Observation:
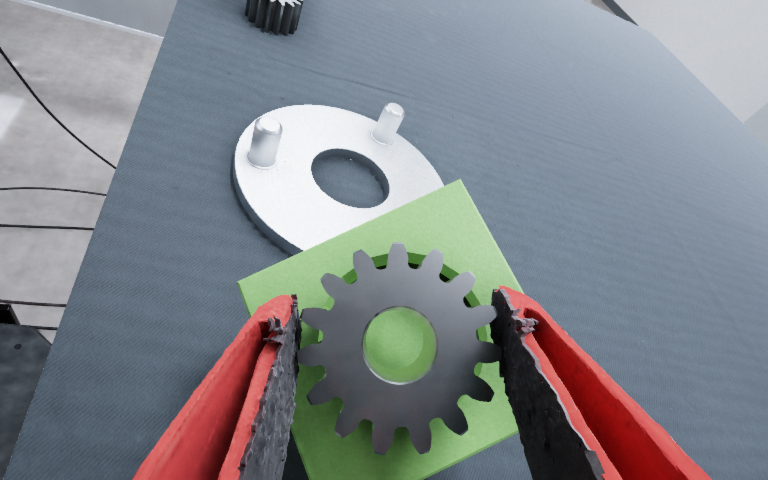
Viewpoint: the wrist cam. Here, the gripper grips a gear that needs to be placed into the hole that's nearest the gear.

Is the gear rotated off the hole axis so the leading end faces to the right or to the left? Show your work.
Leading end at (394, 339)
20 mm back along its center line: (398, 343)
If it were straight, that would be at (390, 336)
The difference has a component of 7.8 px to the right
At about 4.62 px/mm, that's 7.8 / 4.62 = 1.7 mm
Its tail end leans asin(1.7 / 20) = 5° that way, so its leading end points to the left
So: left
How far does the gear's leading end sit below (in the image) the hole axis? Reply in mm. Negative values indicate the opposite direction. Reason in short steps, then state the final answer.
Leading end at (394, 339), hole at (401, 333)
Gap along the axis ≈ 7.7 mm
Pushed straight in, it lands at (395, 340)
Its miss has a component of 6.4 px toward the bottom of the picture
Scale that way ≈ 3.67 px/mm
Offset = 6.4 / 3.67 = 1.7 mm
So: 1.7
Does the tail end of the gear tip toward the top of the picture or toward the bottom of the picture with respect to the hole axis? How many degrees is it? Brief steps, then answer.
Leading end at (394, 339)
20 mm back along its center line: (398, 343)
If it were straight, that would be at (390, 336)
The difference has a component of 6.6 px toward the bottom of the picture
At about 4.75 px/mm, that's 6.6 / 4.75 = 1.4 mm
Its tail end leans asin(1.4 / 20) = 4° that way, so its leading end points toward the top of the picture
So: 4 degrees down
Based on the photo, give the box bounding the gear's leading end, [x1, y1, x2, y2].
[313, 258, 474, 424]
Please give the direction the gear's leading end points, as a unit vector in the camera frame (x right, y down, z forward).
[-0.02, 0.19, 0.98]
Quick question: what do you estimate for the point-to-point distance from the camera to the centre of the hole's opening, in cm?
12.3 cm
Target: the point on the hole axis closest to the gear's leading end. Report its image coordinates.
(400, 332)
